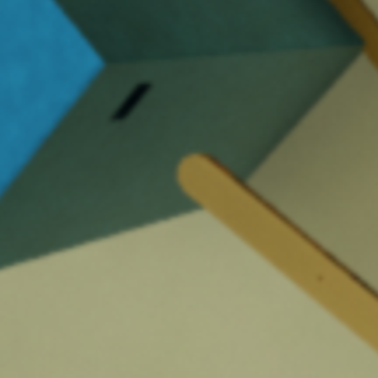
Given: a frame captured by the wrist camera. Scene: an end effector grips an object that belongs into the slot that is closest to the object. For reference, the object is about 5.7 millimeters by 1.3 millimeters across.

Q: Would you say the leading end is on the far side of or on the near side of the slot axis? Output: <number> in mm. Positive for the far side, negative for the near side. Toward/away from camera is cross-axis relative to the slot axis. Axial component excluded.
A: -4.2

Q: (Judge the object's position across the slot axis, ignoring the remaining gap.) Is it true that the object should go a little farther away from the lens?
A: Yes

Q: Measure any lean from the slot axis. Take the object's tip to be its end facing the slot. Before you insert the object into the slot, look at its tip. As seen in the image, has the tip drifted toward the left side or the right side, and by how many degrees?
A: The left side, 10 degrees

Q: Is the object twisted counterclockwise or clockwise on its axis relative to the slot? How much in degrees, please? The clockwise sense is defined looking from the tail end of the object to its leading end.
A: Hard to tell from this view: somewhere between 31° clockwise and 6° counterclockwise. I'd look again from closer, or from another side.
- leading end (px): [183, 161]
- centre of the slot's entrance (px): [131, 101]
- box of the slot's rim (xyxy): [108, 82, 154, 121]
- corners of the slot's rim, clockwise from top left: [138, 84], [154, 82], [124, 118], [108, 121]
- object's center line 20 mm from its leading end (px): [299, 258]
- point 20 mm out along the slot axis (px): [221, 211]
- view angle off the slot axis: 67°
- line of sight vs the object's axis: 72°
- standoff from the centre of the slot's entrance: 12.7 mm
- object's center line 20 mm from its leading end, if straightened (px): [278, 278]
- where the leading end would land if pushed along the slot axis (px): [125, 90]
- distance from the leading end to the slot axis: 4.2 mm
